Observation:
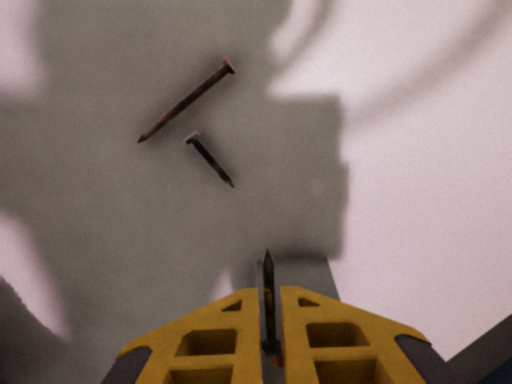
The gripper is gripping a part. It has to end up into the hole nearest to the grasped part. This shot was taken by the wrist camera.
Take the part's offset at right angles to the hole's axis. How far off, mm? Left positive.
2.7 mm
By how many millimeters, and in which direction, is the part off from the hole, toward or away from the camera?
1.9 mm toward the camera
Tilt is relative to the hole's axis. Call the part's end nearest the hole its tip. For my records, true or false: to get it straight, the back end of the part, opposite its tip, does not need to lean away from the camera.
False
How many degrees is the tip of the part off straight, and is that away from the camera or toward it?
2°, away from the camera
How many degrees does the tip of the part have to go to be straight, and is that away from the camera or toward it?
2°, toward the camera
